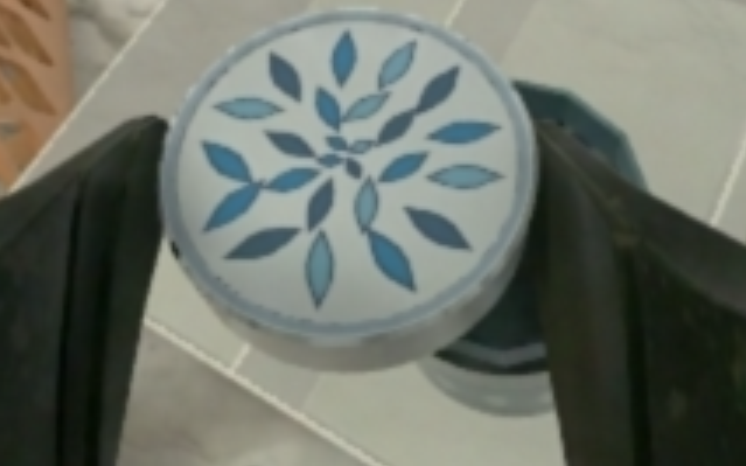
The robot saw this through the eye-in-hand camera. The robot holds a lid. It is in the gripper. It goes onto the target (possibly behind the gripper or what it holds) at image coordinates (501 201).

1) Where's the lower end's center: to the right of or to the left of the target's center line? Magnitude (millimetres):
Left, 27 mm

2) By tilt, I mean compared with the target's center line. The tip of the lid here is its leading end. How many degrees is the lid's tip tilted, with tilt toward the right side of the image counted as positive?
-6°

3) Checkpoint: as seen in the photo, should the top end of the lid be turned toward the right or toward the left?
left

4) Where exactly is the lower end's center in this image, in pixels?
(354, 195)

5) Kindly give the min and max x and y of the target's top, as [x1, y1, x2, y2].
[359, 78, 650, 348]

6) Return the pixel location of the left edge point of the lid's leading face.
(181, 234)

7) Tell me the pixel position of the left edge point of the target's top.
(361, 240)

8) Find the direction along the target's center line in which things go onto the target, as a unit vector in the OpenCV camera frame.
[0.15, 0.49, 0.86]

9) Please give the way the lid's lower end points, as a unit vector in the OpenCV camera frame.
[0.05, 0.54, 0.84]

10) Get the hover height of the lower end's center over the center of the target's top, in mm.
14 mm

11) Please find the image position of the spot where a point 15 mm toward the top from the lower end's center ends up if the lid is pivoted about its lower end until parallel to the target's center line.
(337, 160)

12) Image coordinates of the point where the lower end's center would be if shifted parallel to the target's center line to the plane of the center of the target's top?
(367, 223)
